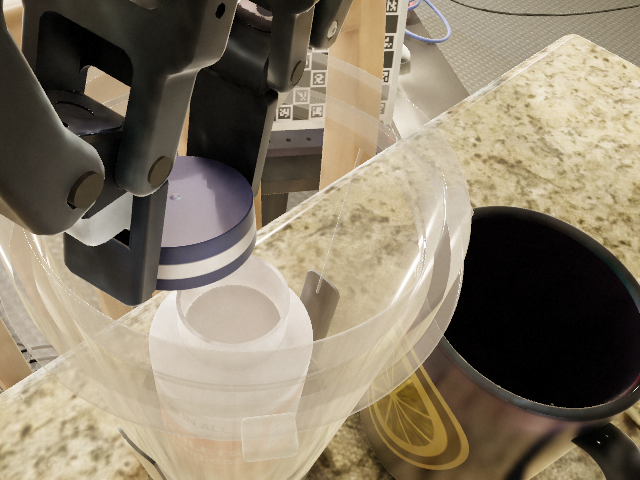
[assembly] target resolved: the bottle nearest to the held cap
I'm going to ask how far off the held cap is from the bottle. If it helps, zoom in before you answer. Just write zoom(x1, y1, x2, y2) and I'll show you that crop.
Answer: zoom(0, 60, 360, 420)
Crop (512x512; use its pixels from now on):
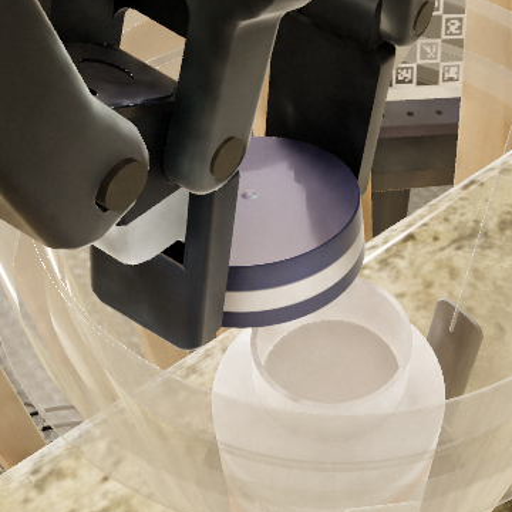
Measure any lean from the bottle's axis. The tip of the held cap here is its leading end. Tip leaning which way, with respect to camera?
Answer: Toward the camera.
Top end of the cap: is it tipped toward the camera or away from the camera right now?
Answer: away
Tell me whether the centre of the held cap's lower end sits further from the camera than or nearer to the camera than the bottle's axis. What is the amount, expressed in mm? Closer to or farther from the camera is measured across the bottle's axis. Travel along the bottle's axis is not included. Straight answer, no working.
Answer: further, 9.9 mm
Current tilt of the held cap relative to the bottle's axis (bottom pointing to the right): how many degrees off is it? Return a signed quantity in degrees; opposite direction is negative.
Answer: 2
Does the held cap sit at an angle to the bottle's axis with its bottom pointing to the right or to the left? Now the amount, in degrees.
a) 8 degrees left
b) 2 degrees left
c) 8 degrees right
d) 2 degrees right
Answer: d
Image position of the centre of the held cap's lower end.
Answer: [256, 252]
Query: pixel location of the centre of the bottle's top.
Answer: [332, 337]
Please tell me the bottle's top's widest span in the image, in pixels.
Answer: 163 px
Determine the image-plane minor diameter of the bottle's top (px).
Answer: 135 px
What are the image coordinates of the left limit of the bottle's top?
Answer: [249, 341]
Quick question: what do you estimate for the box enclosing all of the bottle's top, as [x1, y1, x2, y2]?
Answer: [249, 273, 413, 410]
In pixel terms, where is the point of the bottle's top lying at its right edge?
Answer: [413, 333]
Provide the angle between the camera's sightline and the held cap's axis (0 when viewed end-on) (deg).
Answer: 50 degrees
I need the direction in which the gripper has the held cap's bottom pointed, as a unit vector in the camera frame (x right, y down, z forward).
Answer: [-0.06, 0.76, 0.65]
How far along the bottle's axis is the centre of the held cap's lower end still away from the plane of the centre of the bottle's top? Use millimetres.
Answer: 14.9 mm
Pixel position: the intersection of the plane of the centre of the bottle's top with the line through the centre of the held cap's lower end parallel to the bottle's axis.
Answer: [261, 299]
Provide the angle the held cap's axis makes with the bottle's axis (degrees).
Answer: 11 degrees
